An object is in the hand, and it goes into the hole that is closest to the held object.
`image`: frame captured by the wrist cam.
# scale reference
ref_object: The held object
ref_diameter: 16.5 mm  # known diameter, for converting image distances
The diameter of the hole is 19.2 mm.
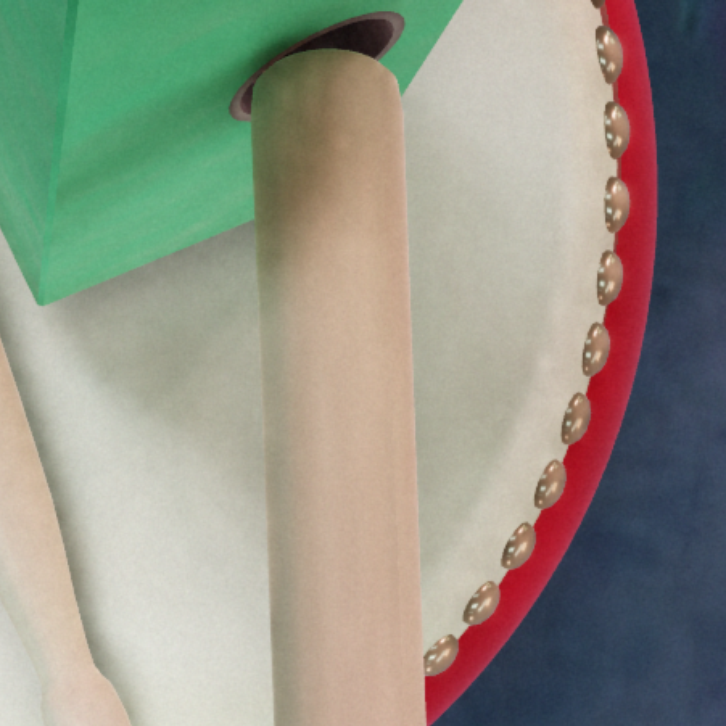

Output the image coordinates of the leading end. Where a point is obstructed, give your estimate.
(325, 73)
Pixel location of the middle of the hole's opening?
(316, 68)
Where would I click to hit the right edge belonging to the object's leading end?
(392, 64)
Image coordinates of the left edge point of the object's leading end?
(258, 82)
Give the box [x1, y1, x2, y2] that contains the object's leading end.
[256, 36, 393, 107]
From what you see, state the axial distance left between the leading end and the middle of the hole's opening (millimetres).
2.9
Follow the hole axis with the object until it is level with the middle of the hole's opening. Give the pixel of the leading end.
(313, 47)
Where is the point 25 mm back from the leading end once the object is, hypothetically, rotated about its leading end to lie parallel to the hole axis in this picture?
(420, 293)
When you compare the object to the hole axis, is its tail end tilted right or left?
left
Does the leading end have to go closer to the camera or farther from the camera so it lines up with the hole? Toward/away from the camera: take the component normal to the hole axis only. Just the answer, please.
farther
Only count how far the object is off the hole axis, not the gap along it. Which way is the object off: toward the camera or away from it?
Toward the camera, 7.1 mm.
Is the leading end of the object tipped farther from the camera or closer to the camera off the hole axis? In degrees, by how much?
13° farther
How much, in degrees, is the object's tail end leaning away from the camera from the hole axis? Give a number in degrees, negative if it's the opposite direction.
-13
